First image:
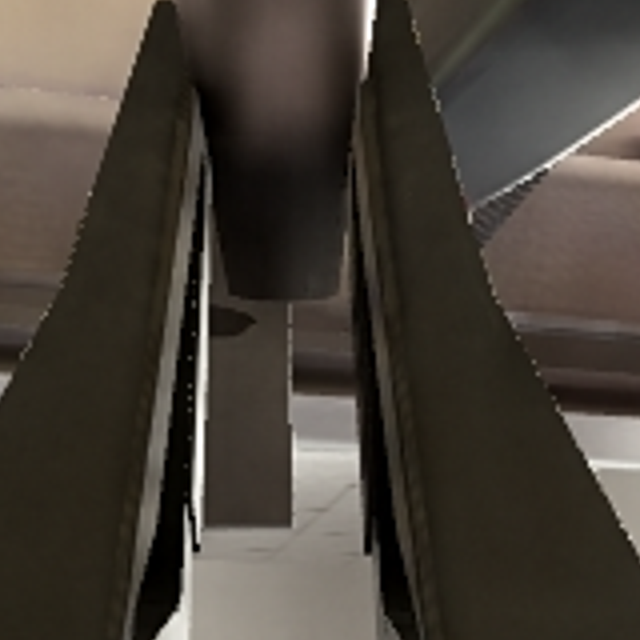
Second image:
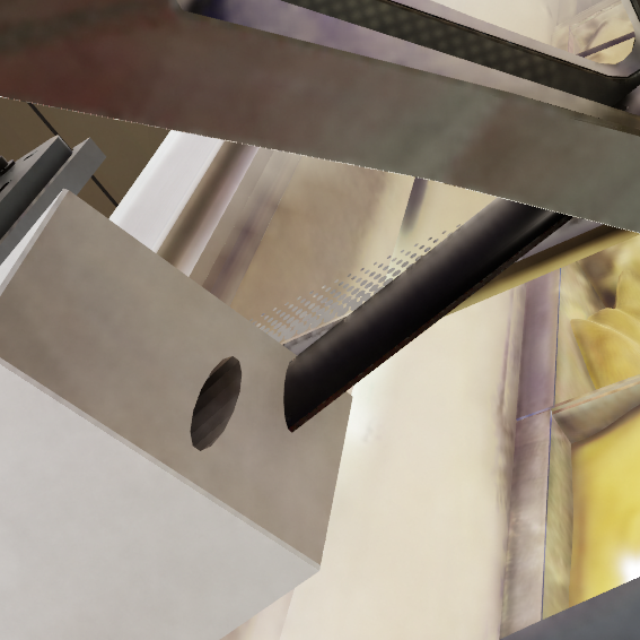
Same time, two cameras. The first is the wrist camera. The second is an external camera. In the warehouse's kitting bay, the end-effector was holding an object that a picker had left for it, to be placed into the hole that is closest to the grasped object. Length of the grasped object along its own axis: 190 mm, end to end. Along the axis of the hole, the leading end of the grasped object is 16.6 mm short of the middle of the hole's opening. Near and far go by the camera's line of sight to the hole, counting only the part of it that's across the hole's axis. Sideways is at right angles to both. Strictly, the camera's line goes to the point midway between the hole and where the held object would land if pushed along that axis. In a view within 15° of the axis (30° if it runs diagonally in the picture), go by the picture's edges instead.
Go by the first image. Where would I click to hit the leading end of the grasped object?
(283, 292)
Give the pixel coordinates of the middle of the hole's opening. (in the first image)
(200, 320)
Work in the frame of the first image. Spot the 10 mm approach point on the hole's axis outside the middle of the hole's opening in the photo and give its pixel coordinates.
(211, 310)
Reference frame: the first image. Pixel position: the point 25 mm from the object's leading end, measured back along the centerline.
(281, 231)
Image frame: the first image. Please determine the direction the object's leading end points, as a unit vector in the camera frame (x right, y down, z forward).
[0.05, 0.49, 0.87]
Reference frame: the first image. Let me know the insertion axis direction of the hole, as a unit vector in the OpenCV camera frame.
[-0.19, 0.36, 0.91]
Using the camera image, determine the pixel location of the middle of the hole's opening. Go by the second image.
(217, 401)
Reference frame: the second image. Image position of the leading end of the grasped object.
(292, 393)
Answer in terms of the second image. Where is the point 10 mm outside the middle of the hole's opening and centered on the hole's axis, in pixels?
(262, 360)
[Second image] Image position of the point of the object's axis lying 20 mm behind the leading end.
(423, 291)
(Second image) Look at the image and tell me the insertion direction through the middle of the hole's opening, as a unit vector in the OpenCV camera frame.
[-0.65, 0.55, 0.52]
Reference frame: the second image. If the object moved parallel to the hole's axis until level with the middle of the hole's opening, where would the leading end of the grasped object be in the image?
(211, 461)
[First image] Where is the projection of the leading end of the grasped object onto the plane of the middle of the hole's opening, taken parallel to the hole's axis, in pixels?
(259, 309)
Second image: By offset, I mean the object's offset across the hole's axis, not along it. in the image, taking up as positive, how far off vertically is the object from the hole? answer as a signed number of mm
-5.4 mm
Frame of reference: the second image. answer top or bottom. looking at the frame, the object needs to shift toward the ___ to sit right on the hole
top
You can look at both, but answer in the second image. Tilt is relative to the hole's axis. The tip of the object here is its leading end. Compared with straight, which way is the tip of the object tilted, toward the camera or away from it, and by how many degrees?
Toward the camera, 16°
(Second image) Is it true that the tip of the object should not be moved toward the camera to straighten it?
Yes
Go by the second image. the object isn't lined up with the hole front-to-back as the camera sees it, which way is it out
forward, toward the camera
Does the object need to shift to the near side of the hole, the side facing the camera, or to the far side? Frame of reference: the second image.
far
